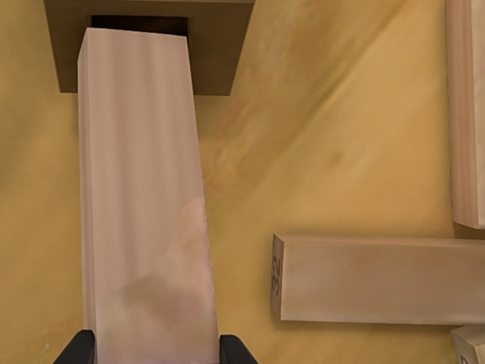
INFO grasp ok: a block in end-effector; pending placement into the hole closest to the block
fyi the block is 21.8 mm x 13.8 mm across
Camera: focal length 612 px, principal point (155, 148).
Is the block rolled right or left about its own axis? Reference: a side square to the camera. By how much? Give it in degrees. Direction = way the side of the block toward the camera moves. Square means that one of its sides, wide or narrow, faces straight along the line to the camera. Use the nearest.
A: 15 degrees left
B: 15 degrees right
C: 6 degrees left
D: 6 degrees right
B

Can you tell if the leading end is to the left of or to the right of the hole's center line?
left

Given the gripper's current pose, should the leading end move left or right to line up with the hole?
right

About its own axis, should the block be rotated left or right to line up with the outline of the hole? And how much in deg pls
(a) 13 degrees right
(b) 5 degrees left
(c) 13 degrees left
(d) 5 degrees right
c

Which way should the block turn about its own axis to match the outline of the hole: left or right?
left

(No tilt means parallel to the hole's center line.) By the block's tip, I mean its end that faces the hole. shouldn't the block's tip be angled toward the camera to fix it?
no

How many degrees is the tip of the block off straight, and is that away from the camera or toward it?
4°, toward the camera

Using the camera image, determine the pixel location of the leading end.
(130, 48)

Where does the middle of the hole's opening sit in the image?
(139, 38)

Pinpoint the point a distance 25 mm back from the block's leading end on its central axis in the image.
(137, 154)

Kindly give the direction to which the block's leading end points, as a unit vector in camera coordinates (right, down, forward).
[-0.07, -0.92, 0.40]

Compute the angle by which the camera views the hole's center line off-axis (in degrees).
52

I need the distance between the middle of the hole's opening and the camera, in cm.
13.6 cm

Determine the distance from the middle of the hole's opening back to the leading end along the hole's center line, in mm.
3

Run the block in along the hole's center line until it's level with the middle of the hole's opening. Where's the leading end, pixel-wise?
(130, 38)

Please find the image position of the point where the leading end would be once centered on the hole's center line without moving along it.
(139, 48)

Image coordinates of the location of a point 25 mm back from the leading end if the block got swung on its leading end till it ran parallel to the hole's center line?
(128, 150)

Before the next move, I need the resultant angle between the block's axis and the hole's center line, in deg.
6
